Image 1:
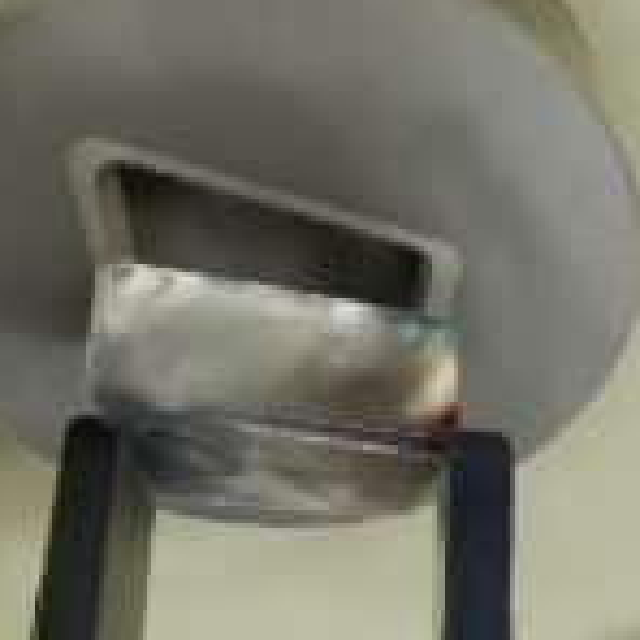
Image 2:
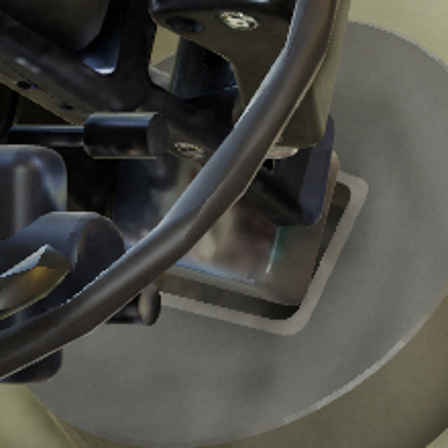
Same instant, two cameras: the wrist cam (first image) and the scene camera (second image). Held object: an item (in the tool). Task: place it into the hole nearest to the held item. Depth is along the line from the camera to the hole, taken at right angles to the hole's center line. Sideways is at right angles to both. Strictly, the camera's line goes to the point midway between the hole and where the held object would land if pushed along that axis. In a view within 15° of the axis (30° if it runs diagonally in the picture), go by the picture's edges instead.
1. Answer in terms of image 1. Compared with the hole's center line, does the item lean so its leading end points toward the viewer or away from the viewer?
toward
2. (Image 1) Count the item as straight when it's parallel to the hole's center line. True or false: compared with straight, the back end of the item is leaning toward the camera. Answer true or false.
false
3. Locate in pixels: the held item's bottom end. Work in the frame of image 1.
[277, 344]
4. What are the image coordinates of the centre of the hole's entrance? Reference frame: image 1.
[259, 300]
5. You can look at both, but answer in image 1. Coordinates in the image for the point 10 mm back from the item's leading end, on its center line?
[274, 420]
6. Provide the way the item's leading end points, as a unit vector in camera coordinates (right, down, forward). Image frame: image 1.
[-0.01, -0.92, 0.40]
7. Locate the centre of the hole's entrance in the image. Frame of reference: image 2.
[236, 222]
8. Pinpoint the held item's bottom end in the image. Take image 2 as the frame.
[233, 196]
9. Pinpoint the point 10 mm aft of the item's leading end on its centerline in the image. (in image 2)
[209, 180]
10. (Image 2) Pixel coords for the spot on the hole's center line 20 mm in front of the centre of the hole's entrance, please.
[193, 157]
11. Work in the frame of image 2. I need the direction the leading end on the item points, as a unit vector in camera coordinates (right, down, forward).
[0.42, 0.25, 0.87]
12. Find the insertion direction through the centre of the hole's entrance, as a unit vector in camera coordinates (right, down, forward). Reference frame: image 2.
[0.37, 0.56, 0.75]
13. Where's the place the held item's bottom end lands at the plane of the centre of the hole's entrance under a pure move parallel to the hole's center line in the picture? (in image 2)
[250, 222]
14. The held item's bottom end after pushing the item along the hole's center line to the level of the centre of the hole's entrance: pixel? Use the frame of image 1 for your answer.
[281, 300]
